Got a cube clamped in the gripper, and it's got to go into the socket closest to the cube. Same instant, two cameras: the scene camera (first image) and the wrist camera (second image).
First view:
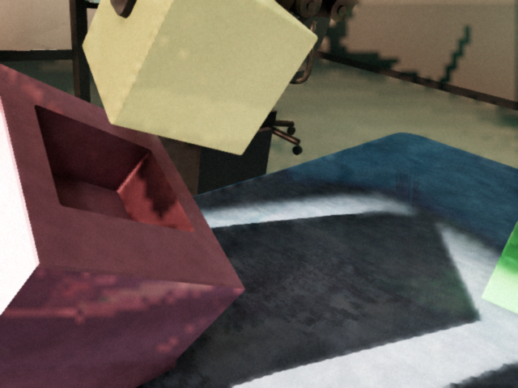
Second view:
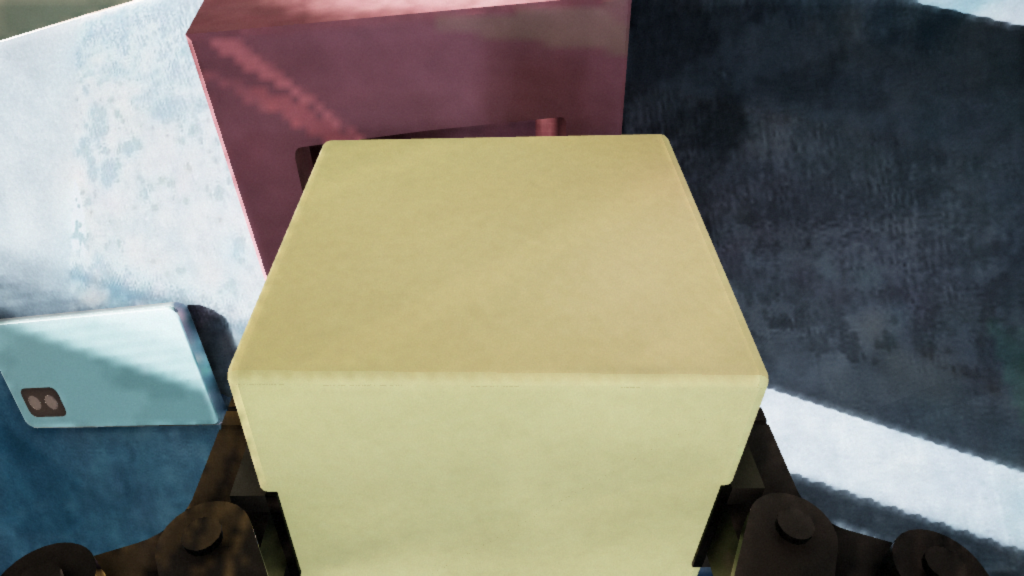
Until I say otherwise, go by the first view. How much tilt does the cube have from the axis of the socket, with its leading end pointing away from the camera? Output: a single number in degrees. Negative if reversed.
6

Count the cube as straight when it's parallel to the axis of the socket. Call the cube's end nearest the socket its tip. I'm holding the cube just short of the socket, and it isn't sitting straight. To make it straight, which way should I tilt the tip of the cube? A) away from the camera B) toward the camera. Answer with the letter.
B

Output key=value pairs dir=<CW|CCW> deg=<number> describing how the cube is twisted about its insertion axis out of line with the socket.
dir=CW deg=3

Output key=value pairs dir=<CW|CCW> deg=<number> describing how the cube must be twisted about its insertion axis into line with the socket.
dir=CCW deg=3

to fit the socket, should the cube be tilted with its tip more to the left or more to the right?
left

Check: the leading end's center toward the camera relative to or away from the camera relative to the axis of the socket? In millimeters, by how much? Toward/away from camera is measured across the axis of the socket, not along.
18 mm away

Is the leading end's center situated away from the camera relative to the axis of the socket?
yes
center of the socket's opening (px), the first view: (115, 170)
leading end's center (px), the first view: (161, 102)
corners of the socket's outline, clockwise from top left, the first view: (29, 101), (150, 149), (197, 235), (60, 205)
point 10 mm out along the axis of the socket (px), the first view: (126, 156)
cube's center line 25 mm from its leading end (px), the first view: (183, 60)
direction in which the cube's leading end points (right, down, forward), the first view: [-0.53, 0.74, 0.41]
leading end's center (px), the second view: (492, 273)
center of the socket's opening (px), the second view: (442, 247)
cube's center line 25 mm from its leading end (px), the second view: (494, 344)
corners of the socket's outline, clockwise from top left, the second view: (284, 147), (566, 114), (562, 321), (339, 358)
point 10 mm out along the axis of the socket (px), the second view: (447, 266)
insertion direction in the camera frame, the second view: [-0.21, -0.60, 0.77]
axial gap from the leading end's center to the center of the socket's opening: 38 mm
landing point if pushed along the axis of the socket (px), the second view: (467, 196)
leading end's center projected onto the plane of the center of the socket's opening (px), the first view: (121, 156)
